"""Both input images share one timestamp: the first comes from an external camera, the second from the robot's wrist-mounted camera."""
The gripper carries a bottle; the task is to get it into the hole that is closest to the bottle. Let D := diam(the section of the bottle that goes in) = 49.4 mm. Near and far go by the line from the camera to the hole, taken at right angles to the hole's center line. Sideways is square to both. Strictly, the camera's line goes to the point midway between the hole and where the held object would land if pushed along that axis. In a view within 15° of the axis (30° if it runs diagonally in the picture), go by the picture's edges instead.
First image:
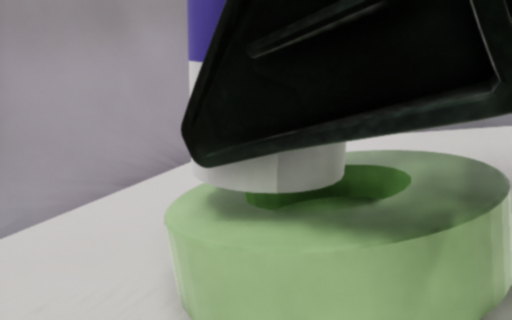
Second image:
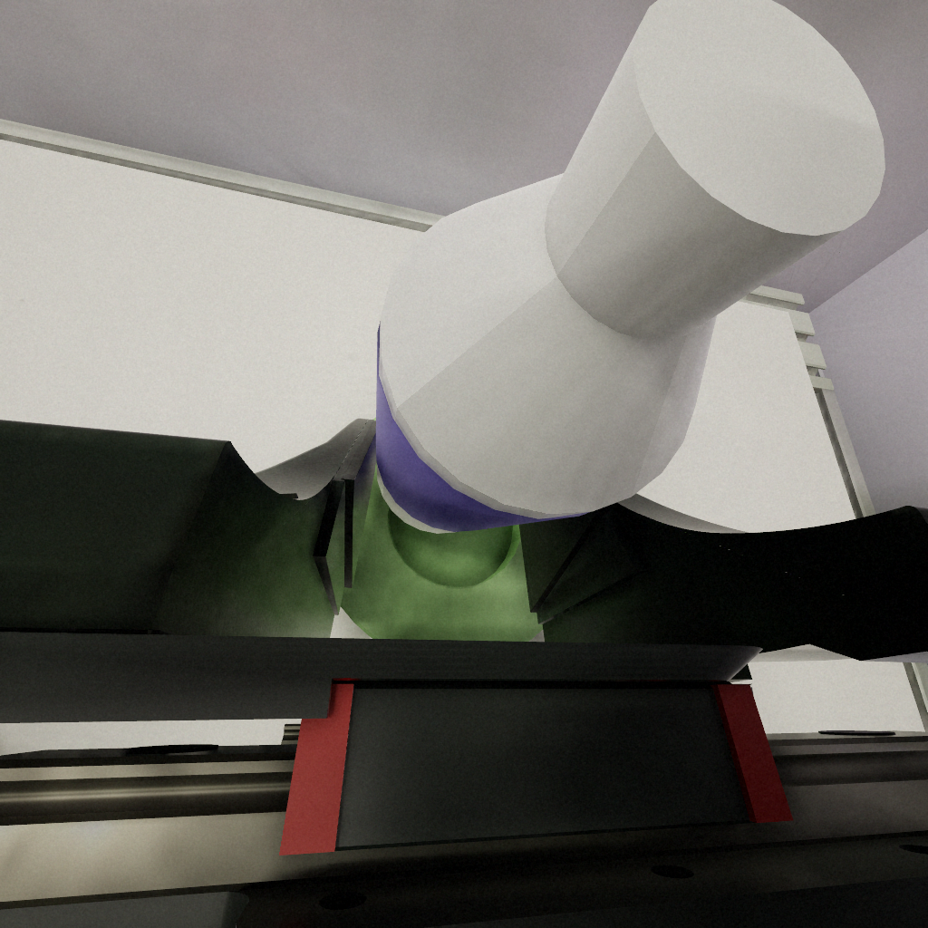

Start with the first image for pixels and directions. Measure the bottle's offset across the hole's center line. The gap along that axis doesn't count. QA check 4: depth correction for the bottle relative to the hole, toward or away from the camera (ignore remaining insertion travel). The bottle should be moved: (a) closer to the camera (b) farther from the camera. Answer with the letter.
b
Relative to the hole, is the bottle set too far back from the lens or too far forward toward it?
Too far forward toward the lens, 1.5 mm.
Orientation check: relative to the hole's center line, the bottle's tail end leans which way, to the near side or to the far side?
near side
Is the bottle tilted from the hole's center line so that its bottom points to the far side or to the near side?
far side
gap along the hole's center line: 8.2 mm
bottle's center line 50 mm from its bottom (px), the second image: [469, 437]
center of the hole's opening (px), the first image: [324, 184]
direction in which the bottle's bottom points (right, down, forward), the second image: [-0.21, 0.19, 0.96]
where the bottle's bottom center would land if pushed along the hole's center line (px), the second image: [438, 475]
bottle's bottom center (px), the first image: [267, 168]
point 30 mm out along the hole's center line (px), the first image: [314, 94]
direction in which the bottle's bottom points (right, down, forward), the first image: [-0.01, 0.97, 0.25]
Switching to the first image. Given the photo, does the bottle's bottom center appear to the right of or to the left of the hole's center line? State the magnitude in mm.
left, 18.2 mm
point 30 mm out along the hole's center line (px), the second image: [474, 494]
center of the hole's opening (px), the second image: [457, 516]
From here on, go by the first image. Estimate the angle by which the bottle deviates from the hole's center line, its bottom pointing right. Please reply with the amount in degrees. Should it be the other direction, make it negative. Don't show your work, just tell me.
-9
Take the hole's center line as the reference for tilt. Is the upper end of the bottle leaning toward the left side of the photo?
No
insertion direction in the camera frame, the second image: [-0.21, 0.35, 0.91]
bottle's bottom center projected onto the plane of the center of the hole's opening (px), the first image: [270, 192]
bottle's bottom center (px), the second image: [441, 469]
